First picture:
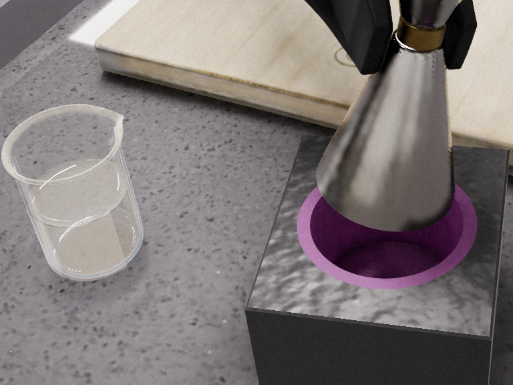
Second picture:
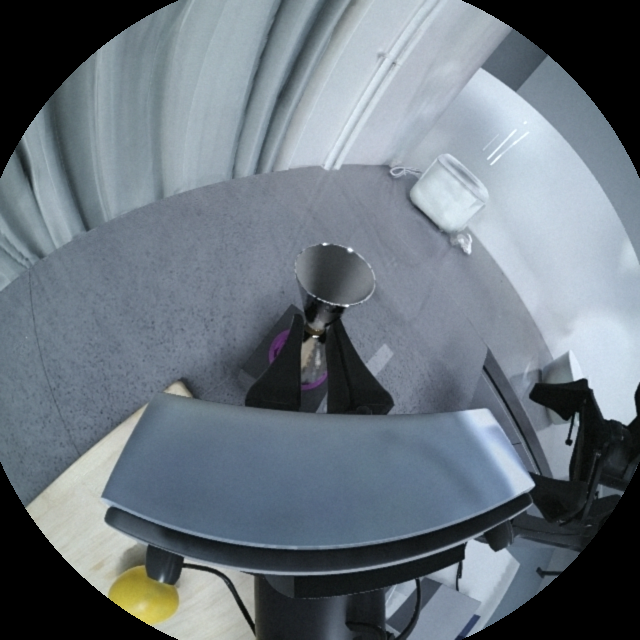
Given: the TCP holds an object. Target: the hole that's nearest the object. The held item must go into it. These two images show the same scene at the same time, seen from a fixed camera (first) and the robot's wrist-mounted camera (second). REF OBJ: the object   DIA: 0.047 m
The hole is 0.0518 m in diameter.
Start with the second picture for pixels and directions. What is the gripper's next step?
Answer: Tilt the object's tail end 11° to the right and 3° toward the bottom of the picture, pivoting on its leading end. Move the object 2.2 mm to the right and 5.4 mm toward the top of the picture. Then slide it straight in.
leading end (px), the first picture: [385, 181]
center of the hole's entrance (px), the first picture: [385, 221]
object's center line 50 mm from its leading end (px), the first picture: [413, 60]
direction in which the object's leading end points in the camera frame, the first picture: [-0.08, 0.72, 0.69]
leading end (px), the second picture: [302, 359]
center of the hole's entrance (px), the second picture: [300, 358]
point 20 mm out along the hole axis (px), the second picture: [307, 351]
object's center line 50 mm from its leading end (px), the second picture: [312, 332]
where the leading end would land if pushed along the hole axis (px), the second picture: [298, 363]
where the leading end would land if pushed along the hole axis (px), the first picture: [386, 209]
